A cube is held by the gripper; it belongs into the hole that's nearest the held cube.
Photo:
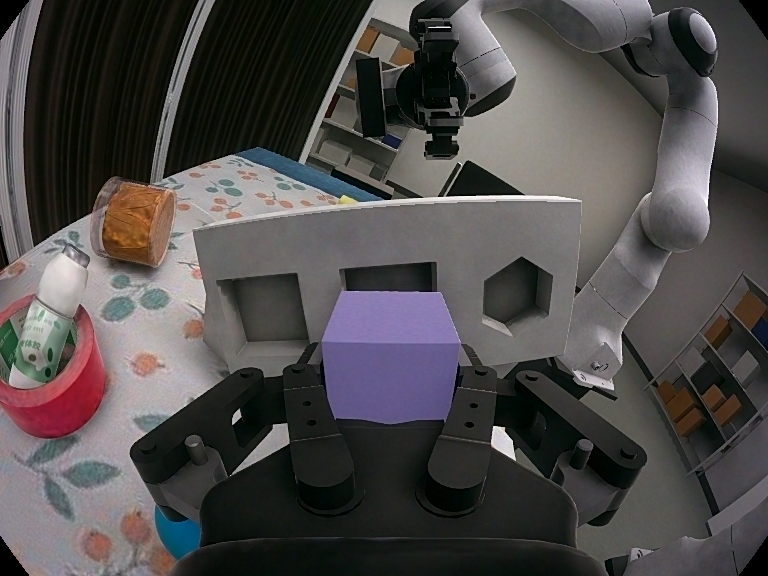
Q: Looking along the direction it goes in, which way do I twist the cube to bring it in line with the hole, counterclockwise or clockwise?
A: Twist it 5° counterclockwise.

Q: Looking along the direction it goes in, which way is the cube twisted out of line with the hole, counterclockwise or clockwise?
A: It's twisted 5° clockwise out of line.

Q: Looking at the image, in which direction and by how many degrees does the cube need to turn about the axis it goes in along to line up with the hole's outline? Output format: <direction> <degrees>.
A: counterclockwise 5

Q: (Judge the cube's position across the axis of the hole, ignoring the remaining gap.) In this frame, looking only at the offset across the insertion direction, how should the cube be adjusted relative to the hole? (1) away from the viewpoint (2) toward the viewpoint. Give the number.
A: 2

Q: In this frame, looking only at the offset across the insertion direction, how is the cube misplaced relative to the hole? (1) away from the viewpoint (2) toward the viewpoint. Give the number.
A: 1

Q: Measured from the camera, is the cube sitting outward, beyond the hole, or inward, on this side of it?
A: Outward

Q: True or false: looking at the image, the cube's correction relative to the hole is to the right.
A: True

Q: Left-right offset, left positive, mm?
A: 1.3 mm

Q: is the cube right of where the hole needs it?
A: no

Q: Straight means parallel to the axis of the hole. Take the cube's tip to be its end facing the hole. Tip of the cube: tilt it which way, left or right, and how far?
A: 2° to the left

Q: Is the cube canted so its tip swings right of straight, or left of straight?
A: Right
